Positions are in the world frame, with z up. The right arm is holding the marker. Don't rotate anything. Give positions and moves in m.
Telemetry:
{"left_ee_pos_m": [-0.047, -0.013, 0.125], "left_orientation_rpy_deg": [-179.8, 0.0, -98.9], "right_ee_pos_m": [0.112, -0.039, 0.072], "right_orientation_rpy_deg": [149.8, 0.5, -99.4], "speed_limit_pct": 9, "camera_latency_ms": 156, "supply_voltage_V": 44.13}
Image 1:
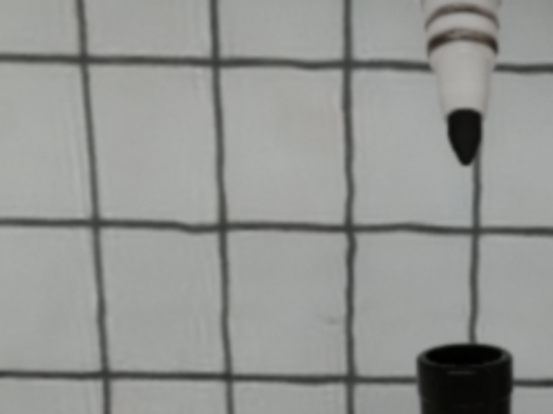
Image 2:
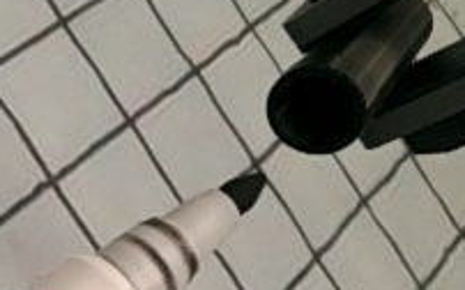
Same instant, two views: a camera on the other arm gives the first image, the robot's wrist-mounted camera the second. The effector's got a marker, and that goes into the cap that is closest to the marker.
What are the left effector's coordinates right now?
[-0.047, -0.013, 0.125]
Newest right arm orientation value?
[149.8, 0.5, -99.4]
